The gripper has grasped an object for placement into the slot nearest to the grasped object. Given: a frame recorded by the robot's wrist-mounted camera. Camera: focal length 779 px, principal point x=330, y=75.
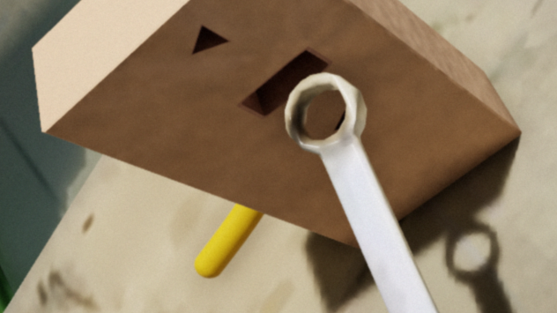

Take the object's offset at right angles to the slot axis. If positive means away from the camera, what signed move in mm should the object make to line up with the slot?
+2.2 mm
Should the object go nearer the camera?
No
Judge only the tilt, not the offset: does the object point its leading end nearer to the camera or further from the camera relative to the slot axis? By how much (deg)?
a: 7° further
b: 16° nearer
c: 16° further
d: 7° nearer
b
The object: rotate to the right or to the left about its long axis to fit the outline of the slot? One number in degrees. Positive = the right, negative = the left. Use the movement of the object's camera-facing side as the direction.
-7
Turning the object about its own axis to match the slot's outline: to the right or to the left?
left
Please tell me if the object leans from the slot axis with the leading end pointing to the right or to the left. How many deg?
left, 1°
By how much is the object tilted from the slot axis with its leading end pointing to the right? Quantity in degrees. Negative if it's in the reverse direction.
-1
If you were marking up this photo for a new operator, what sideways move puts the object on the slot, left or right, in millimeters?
Left, 5.4 mm
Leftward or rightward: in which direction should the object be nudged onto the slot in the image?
Leftward
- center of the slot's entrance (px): x=285, y=84
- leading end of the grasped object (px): x=310, y=80
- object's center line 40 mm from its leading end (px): x=389, y=255
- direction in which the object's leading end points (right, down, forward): [-0.39, -0.84, 0.38]
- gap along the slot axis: 3.6 mm
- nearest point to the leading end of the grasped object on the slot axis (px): x=289, y=96
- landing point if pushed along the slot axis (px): x=305, y=68
